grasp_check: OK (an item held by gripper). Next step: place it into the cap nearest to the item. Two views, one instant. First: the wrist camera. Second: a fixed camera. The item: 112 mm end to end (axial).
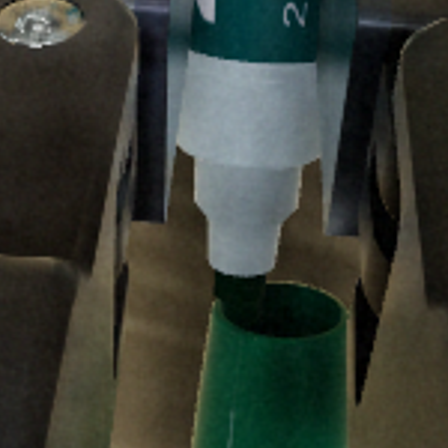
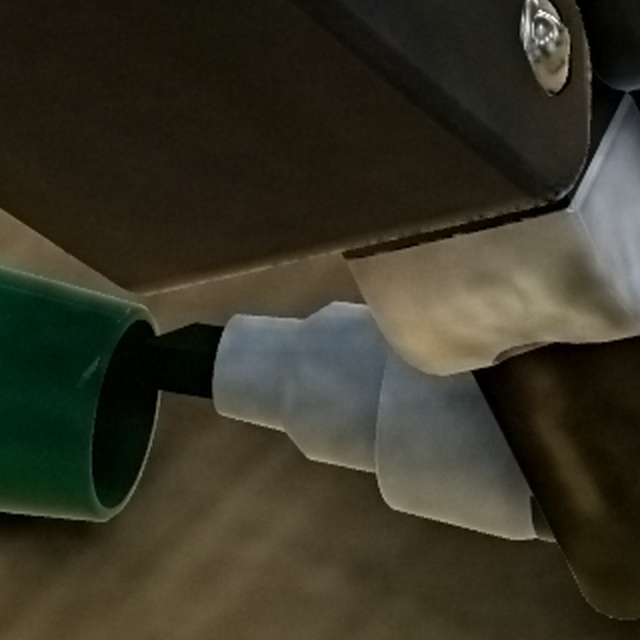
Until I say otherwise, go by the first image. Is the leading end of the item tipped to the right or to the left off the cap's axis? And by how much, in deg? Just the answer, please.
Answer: Left, 0.4°
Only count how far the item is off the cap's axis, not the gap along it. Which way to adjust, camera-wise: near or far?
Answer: Far.
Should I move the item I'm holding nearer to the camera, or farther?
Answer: I should move it farther.
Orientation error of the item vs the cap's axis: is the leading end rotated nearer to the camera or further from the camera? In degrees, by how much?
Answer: Further, 1.2°
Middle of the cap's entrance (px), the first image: (281, 309)
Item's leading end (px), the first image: (246, 315)
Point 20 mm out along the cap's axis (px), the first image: (294, 135)
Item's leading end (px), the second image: (145, 356)
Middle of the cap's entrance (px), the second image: (126, 414)
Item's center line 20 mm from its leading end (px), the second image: (416, 402)
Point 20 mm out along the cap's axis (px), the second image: (398, 465)
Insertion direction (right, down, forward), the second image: [-0.93, -0.18, 0.32]
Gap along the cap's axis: 0.2 mm
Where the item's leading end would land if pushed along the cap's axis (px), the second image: (143, 356)
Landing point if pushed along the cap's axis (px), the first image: (246, 316)
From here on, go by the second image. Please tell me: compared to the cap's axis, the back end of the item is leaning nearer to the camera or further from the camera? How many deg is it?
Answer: Nearer, 1.1°
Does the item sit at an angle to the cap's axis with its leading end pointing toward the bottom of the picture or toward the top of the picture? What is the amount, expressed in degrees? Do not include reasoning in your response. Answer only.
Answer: Down, 0.7°
